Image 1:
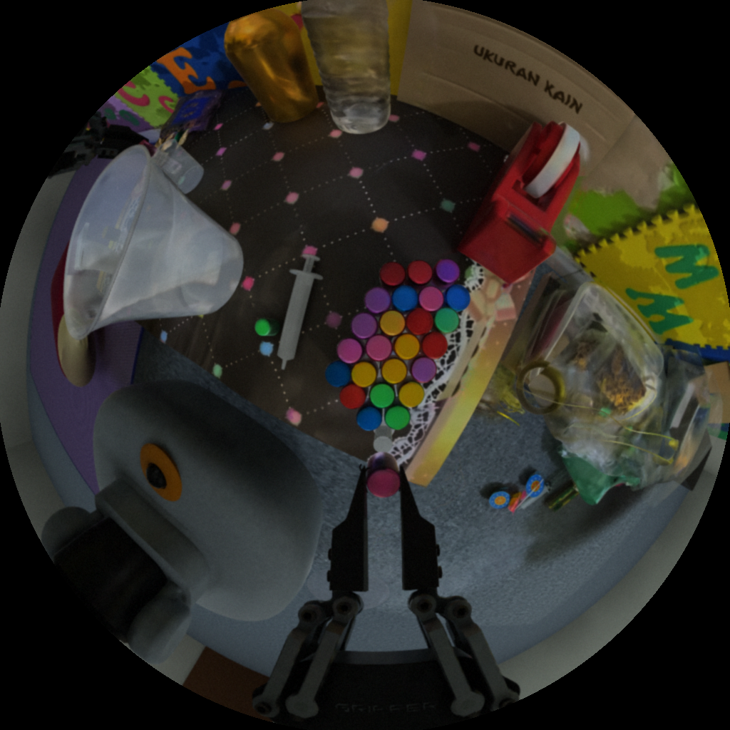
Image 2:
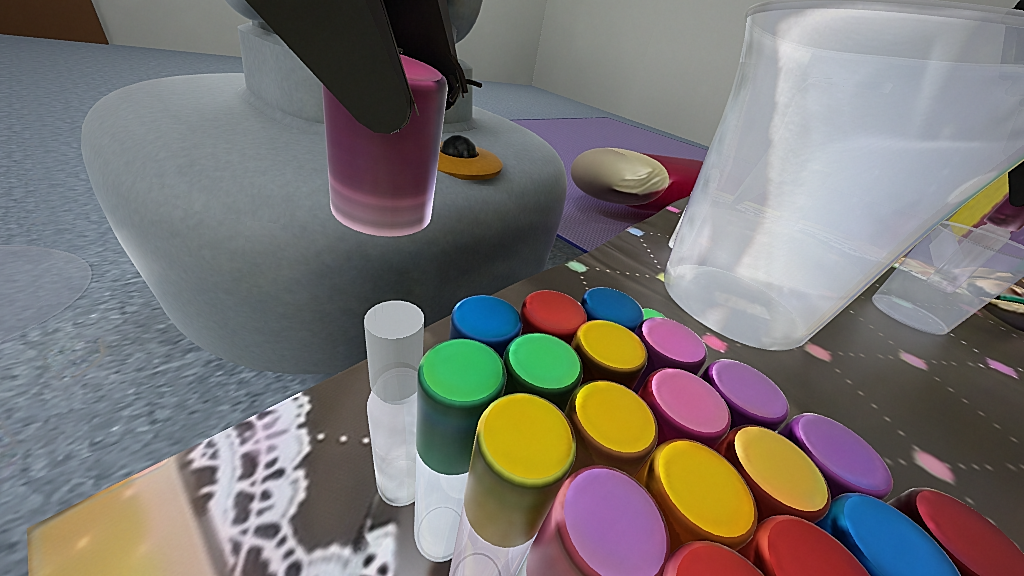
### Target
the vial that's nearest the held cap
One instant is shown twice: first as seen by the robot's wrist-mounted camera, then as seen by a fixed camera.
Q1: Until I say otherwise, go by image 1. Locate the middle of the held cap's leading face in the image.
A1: (382, 465)
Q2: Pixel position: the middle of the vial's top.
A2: (382, 444)
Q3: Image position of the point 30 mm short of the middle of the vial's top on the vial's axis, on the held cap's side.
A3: (382, 466)
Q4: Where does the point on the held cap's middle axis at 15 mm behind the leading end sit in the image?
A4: (383, 476)
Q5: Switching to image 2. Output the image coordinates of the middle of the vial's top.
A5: (395, 318)
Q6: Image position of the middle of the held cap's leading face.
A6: (383, 209)
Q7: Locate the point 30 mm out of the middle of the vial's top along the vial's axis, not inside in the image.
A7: (391, 187)
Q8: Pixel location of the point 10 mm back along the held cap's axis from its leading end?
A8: (385, 156)
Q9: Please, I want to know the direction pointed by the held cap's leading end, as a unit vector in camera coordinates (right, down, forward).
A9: [-0.26, 0.73, 0.63]
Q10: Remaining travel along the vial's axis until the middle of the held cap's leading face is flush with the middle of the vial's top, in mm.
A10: 25 mm
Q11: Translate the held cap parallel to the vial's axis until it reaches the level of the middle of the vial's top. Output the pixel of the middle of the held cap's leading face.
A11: (387, 316)
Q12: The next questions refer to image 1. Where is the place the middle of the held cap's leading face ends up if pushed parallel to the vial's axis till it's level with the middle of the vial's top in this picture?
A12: (382, 447)
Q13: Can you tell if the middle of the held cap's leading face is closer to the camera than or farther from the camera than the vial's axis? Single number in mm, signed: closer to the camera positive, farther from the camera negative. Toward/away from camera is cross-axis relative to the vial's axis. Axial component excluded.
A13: -2
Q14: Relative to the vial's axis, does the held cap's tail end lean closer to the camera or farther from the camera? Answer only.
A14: Closer
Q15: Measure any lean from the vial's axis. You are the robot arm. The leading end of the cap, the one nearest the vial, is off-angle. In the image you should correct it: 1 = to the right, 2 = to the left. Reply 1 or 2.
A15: 1
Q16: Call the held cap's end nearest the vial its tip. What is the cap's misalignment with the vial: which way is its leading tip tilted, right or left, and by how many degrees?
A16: Left, 3 degrees
